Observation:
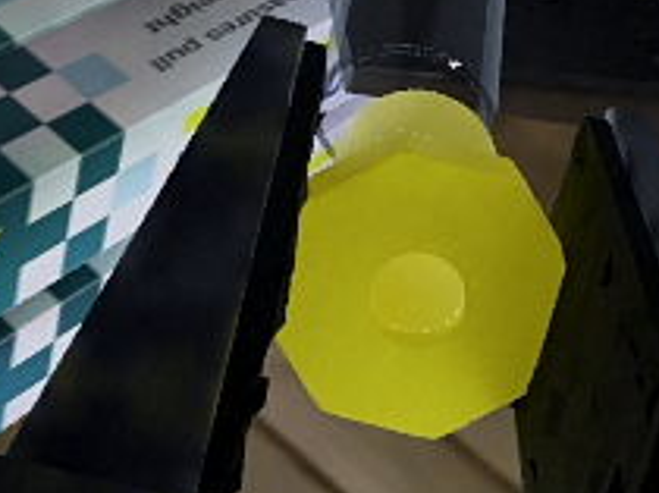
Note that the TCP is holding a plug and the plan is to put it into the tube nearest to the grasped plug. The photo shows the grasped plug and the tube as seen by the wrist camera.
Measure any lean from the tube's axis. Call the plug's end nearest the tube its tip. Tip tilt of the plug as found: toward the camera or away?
As found, the tip is tilted 20° away from the camera.
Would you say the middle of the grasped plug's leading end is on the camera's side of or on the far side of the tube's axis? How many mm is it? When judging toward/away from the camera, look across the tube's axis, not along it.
0.4 mm to the far side
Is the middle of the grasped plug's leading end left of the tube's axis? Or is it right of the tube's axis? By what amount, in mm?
1.9 mm right
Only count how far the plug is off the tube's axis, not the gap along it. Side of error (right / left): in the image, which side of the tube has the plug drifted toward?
Right
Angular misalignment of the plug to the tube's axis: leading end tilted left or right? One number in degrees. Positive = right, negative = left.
-3
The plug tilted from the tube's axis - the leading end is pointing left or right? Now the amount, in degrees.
3 deg left
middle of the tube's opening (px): x=403, y=122
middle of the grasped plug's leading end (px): x=415, y=166
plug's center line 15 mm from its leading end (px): x=416, y=229
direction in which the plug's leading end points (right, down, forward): [-0.02, -0.20, 0.98]
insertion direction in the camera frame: [0.08, -0.51, 0.85]
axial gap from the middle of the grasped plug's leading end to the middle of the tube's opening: 5.8 mm
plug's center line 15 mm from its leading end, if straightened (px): x=400, y=278
